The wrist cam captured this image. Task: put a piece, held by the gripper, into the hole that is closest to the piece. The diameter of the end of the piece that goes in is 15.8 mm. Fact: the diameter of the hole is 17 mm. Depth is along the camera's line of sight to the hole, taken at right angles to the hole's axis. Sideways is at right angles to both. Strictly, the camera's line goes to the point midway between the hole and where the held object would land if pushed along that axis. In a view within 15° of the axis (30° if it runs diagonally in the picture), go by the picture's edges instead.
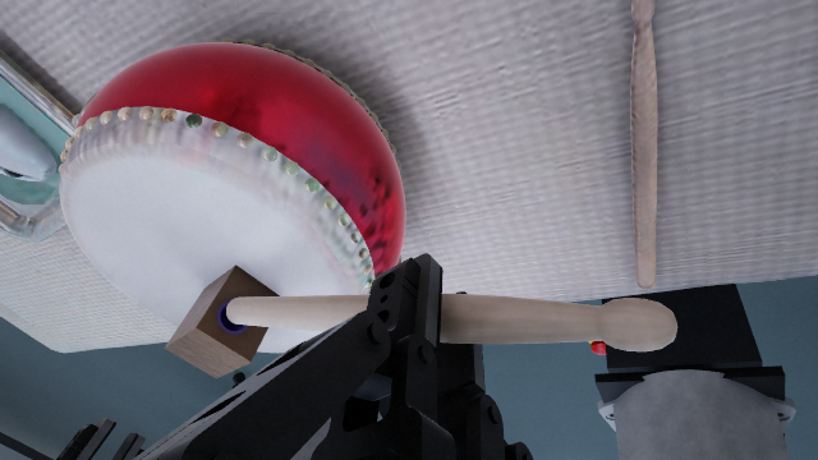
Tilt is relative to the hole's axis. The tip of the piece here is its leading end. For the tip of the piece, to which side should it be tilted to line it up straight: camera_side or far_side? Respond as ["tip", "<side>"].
["tip", "camera_side"]

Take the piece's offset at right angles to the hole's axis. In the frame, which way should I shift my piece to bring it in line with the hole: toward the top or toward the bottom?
bottom

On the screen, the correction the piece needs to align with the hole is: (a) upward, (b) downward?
(b) downward

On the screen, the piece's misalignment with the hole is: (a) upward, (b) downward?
(a) upward

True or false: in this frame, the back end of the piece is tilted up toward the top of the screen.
False
